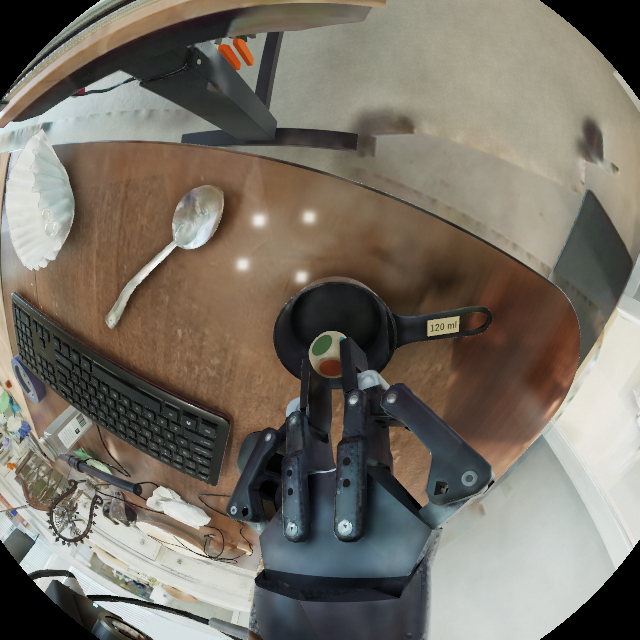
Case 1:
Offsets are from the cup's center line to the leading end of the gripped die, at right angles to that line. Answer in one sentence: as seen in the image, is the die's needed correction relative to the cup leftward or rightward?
Its needed correction is rightward.
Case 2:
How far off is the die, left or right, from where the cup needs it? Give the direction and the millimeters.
1.6 mm left
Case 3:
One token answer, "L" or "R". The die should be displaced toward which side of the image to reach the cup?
R
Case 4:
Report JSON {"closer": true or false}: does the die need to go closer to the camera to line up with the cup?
{"closer": false}
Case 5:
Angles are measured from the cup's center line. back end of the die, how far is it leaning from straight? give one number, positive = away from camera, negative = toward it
+18°
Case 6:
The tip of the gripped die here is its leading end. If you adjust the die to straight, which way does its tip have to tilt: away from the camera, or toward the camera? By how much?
Away from the camera, 18 degrees
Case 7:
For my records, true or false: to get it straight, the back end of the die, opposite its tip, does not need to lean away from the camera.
True
